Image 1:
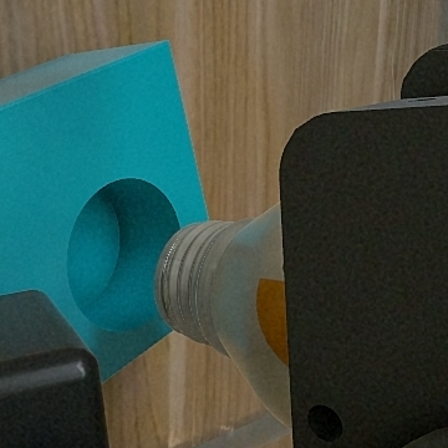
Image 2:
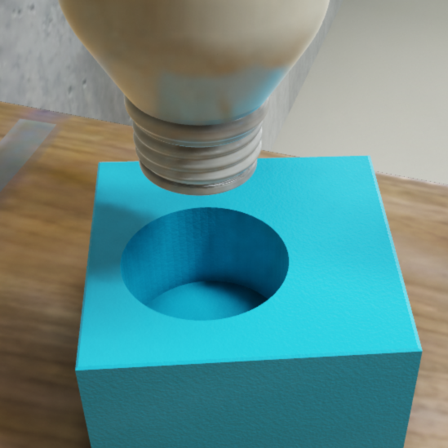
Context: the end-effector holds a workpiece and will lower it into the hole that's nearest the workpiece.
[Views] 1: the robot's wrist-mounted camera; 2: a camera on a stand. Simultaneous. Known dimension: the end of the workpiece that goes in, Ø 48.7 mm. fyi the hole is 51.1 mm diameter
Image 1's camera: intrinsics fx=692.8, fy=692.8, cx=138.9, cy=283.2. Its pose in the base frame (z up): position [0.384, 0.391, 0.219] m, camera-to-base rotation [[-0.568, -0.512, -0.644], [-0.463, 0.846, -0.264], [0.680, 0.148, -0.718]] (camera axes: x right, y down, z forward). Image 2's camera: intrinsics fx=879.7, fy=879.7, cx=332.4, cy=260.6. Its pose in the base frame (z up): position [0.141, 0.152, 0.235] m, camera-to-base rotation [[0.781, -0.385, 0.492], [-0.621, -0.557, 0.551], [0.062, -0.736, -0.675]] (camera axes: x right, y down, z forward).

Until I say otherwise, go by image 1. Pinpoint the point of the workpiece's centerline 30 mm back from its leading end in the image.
(276, 294)
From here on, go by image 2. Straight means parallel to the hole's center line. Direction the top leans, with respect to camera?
Away from the camera.
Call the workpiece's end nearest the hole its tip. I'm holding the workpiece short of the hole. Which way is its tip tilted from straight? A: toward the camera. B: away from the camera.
A
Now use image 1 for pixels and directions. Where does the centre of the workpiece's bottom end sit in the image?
(194, 278)
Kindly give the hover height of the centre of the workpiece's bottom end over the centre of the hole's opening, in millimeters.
33.5 mm
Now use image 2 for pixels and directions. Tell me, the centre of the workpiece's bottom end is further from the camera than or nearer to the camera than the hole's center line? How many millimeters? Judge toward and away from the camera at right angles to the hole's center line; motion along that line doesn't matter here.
further, 4.7 mm
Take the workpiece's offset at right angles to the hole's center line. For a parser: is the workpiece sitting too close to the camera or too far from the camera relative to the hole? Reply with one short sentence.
It is too far from the camera.
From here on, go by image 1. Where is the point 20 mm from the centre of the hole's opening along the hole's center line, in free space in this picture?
(171, 263)
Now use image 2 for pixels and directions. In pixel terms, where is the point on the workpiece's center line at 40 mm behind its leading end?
(196, 31)
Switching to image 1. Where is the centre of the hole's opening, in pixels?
(128, 256)
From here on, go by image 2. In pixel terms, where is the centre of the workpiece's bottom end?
(198, 162)
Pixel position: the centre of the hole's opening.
(205, 260)
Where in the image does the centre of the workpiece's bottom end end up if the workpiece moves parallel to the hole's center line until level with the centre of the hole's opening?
(203, 249)
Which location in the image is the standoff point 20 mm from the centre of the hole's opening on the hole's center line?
(203, 209)
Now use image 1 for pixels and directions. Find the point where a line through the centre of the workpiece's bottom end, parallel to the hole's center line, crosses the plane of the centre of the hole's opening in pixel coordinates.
(119, 264)
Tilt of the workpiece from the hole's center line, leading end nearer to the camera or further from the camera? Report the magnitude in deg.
further, 2 degrees
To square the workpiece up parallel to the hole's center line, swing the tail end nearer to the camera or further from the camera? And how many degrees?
further, 2 degrees
